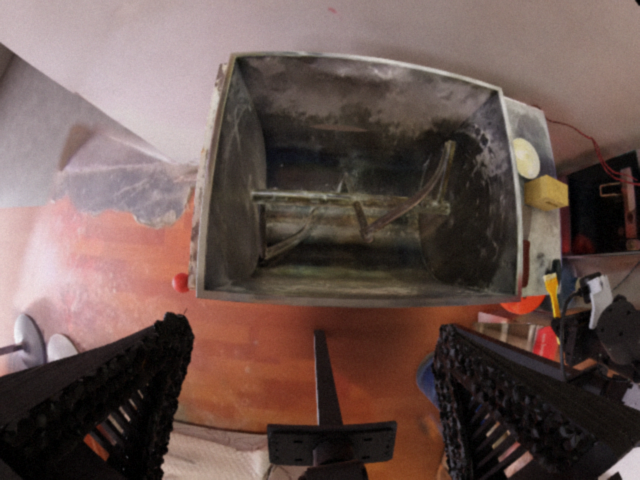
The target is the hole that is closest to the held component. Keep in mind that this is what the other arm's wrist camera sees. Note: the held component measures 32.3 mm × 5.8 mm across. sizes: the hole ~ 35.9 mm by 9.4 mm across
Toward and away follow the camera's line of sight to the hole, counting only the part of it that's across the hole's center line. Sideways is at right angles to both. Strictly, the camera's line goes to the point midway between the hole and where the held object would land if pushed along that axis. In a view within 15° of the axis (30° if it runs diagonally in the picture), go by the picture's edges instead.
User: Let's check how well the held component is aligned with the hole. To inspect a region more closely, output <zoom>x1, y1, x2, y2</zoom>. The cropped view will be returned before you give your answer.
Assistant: <zoom>460, 160, 640, 340</zoom>
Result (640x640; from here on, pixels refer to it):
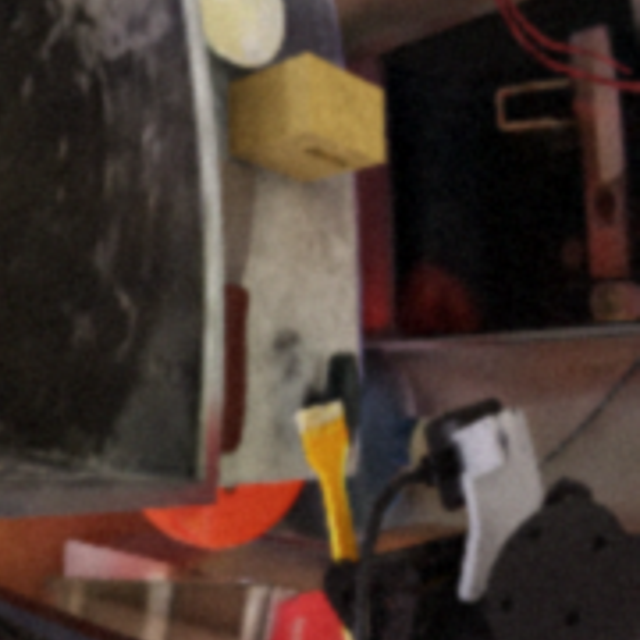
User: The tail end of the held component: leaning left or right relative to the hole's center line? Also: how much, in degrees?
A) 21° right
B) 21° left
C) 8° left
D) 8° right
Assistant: A
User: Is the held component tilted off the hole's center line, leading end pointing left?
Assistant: Yes
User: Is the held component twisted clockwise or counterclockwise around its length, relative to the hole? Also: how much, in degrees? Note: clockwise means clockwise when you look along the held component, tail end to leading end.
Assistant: Can't tell exactly from this view: somewhere between 9° clockwise and 20° counterclockwise. A closer look or another angle would help.
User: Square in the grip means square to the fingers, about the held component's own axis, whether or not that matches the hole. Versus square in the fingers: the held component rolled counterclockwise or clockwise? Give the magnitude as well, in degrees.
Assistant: Hard to tell from this view: probably between 24° clockwise and 5° counterclockwise. A closer look or another angle would help.
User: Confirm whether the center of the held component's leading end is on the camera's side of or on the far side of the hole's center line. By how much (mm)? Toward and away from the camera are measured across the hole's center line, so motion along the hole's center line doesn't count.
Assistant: Can't tell exactly from this view: somewhere between 24.0 mm to the camera's side and 1.0 mm to the far side. A closer look or another angle would help.
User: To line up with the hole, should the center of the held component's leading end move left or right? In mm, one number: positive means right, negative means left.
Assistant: -0.4
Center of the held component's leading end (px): (317, 406)
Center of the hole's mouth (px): (329, 157)
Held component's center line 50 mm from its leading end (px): (337, 504)
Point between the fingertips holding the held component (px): (335, 576)
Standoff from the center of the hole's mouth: 129.0 mm
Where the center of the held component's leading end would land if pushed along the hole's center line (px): (330, 156)
